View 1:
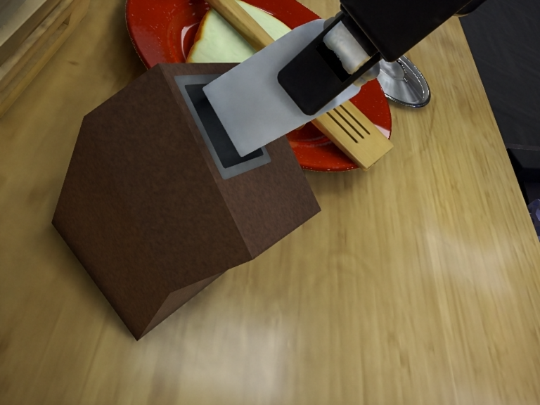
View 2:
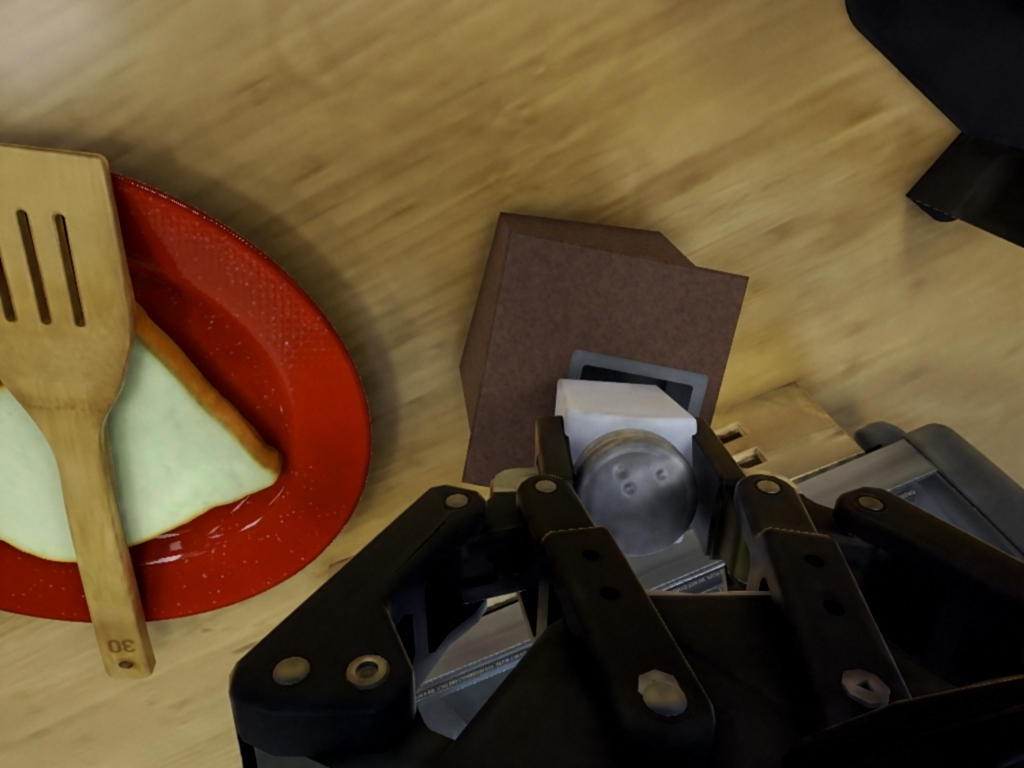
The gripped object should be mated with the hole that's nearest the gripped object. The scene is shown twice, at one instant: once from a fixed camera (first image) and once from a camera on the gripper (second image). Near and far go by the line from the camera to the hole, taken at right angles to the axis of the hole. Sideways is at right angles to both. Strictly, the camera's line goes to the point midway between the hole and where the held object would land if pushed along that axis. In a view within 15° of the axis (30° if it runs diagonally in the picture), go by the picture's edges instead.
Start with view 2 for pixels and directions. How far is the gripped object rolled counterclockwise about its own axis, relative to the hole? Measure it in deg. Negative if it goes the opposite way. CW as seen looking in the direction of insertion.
+7

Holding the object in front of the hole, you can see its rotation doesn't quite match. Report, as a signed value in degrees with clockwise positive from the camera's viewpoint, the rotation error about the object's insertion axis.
-7 degrees

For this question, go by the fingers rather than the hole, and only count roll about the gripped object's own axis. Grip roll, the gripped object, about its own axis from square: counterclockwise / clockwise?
Clockwise

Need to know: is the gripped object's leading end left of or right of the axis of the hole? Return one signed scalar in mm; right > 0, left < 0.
-6.9

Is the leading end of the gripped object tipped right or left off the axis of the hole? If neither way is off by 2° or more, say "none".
none
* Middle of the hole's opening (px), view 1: [226, 122]
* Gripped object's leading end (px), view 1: [237, 115]
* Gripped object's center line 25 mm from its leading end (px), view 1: [280, 90]
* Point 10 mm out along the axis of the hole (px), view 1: [243, 112]
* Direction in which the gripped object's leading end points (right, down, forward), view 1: [-0.79, 0.37, 0.48]
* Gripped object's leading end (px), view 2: [603, 431]
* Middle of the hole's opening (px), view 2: [625, 429]
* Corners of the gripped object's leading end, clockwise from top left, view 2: [557, 378], [658, 384], [647, 482], [549, 475]
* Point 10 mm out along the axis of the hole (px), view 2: [630, 437]
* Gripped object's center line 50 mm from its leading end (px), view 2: [625, 477]
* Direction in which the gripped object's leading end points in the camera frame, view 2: [0.03, -0.17, 0.98]
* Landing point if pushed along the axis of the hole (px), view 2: [602, 429]
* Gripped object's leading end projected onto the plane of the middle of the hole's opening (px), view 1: [233, 117]
